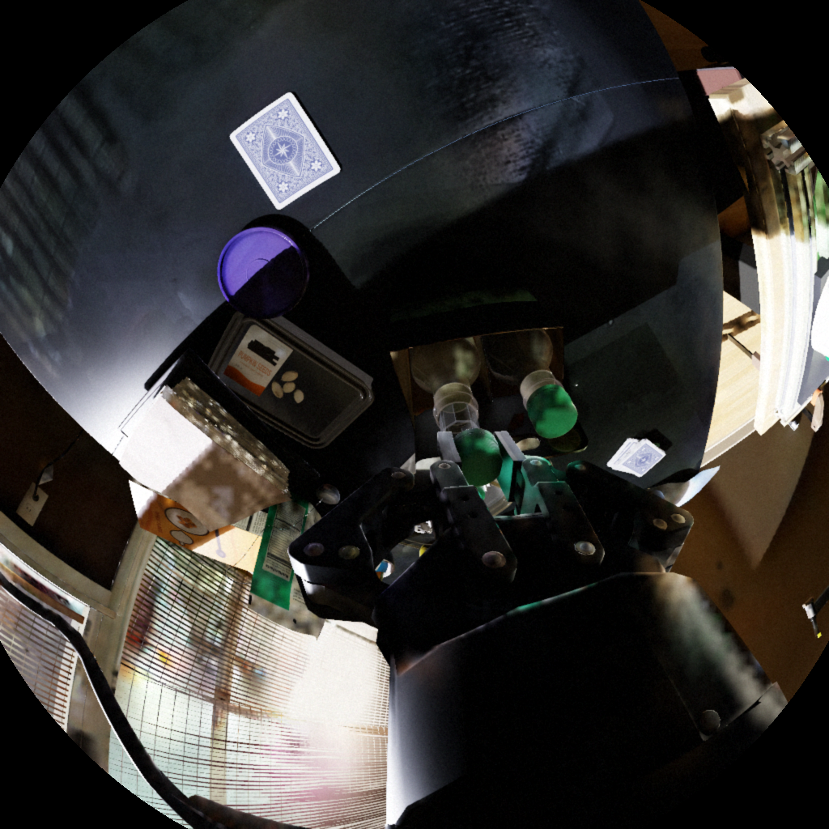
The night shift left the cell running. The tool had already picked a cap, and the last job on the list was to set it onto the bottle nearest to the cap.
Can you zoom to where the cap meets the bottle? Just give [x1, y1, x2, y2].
[410, 400, 510, 500]
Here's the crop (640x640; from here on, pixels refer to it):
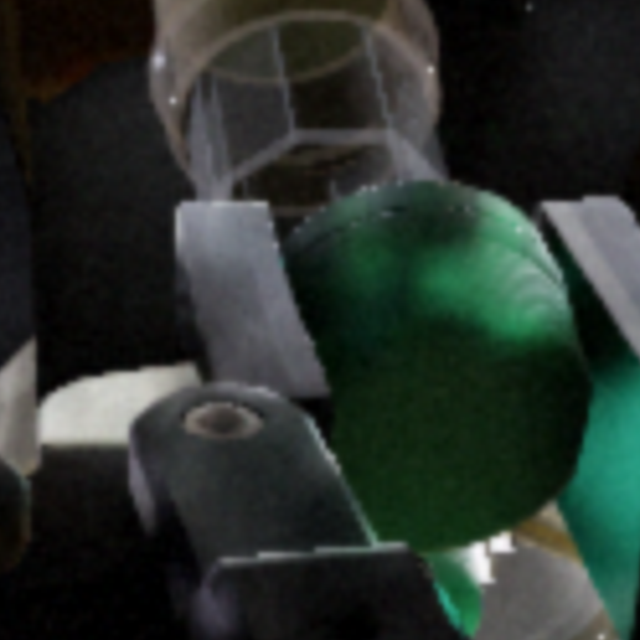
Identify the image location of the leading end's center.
[404, 300]
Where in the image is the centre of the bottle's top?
[326, 218]
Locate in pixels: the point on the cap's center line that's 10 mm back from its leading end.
[423, 382]
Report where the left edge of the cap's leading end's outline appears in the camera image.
[256, 333]
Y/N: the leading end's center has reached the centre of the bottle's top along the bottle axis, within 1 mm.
no
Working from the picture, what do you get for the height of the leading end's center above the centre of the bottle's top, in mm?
4.7
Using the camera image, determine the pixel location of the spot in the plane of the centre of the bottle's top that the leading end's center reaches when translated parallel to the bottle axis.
[395, 260]
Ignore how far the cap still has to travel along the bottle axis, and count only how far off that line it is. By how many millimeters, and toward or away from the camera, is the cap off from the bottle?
6.6 mm away from the camera.
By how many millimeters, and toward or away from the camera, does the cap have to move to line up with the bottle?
6.6 mm toward the camera.
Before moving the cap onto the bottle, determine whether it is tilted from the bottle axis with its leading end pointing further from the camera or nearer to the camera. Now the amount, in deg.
7° further
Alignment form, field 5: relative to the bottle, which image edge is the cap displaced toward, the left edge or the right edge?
Right edge
